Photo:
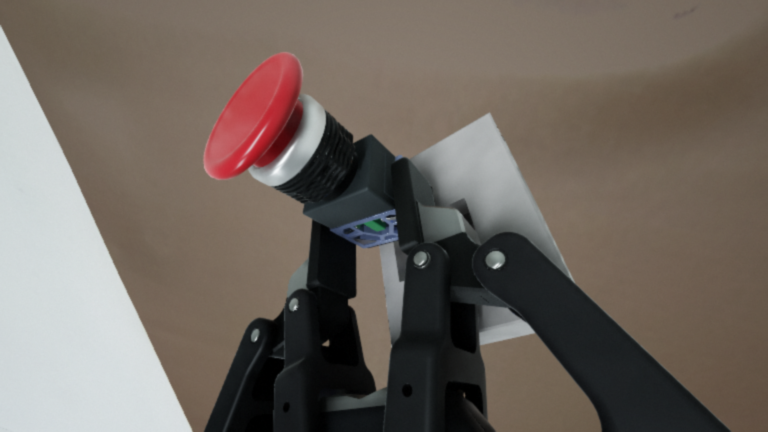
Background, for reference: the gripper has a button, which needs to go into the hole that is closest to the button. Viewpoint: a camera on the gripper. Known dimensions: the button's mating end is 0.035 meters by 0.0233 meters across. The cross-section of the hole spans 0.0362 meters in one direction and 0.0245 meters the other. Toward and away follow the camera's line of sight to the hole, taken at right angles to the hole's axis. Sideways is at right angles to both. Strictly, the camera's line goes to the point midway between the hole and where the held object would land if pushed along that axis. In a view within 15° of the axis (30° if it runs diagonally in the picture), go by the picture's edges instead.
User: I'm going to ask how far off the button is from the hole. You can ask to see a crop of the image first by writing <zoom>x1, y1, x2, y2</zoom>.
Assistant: <zoom>210, 0, 600, 390</zoom>
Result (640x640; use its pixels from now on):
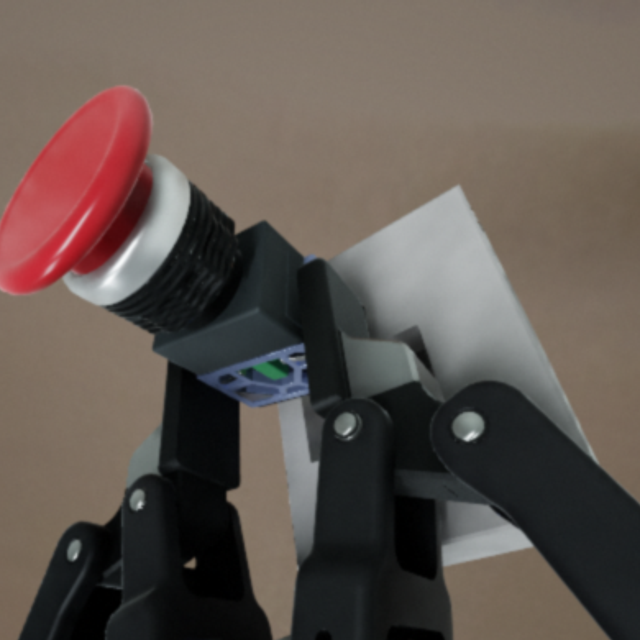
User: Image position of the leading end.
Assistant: [310, 359]
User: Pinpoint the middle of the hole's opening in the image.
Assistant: [363, 394]
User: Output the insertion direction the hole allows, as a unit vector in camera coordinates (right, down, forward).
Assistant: [0.59, 0.39, 0.71]
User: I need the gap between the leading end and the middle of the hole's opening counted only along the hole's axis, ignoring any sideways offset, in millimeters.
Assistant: 1.4 mm
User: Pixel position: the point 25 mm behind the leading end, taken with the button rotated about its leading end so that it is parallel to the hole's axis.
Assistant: [253, 319]
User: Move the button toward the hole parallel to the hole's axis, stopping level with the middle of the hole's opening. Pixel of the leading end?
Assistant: [313, 361]
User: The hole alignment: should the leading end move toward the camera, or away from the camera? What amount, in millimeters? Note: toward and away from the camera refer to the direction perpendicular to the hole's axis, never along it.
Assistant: Toward, 19.9 mm
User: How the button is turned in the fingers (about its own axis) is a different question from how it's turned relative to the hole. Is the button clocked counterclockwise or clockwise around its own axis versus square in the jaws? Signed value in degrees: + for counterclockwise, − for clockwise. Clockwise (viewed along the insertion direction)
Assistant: -9
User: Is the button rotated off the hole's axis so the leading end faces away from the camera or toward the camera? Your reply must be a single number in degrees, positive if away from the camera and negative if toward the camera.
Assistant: 0
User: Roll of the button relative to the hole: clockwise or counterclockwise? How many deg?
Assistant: Clockwise, 10°
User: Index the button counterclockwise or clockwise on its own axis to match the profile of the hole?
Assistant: Counterclockwise
